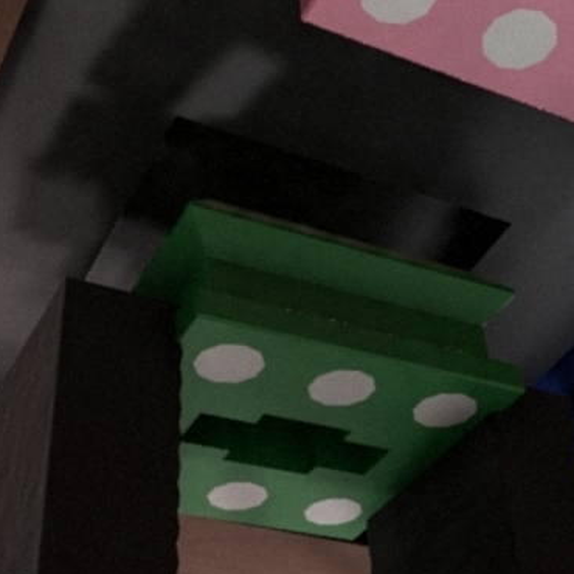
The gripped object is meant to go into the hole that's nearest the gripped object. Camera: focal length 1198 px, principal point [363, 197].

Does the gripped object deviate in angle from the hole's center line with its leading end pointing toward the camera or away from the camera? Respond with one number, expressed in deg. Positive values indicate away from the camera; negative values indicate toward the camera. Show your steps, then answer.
If it were straight, the gripped object would be seen about 52° from end-on
It's seen about 55° from end-on
Its tail end leans 55 - 52 = 3° away from the camera, so its leading end points toward the camera
Final answer: -3
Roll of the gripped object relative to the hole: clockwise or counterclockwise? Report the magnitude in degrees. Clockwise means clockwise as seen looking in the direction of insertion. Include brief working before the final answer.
Across its leading end, its midline runs from [129, 283] to [413, 351]
Matched to the hole, that would run from [128, 285] to [414, 350]
So it's rolled about 1° clockwise
Final answer: Clockwise, 1°
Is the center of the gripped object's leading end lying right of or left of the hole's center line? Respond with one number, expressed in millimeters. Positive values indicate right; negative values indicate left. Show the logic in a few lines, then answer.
Leading end at [279, 319], hole at [273, 285]
Gap along the axis ≈ 4.1 mm
Pushed straight in, it lands at [277, 278]
Its miss has a component of 4.1 px right
Scale that way ≈ 12.47 px/mm
Offset = 4.1 / 12.47 = 0.3 mm
Final answer: +0.3
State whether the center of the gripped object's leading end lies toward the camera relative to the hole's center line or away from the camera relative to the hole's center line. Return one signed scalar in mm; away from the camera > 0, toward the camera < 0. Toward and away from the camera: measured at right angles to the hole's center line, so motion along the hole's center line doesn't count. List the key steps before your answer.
Leading end at [279, 319], hole at [273, 285]
Gap along the axis ≈ 4.1 mm
Pushed straight in, it lands at [277, 278]
Its miss has a component of 6.7 px toward the camera
Scale that way ≈ 8.01 px/mm
Offset = 6.7 / 8.01 = 0.8 mm
Final answer: -0.8
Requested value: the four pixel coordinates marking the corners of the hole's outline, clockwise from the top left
[175, 113], [514, 222], [346, 414], [47, 344]
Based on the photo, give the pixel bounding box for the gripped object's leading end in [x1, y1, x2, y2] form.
[73, 182, 496, 422]
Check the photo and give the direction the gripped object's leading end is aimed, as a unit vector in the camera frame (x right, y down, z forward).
[-0.09, -0.76, 0.64]
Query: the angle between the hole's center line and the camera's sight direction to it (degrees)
50°
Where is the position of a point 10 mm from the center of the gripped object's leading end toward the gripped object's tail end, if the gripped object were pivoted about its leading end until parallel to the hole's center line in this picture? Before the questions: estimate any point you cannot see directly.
[284, 428]
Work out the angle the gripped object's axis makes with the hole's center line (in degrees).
4°
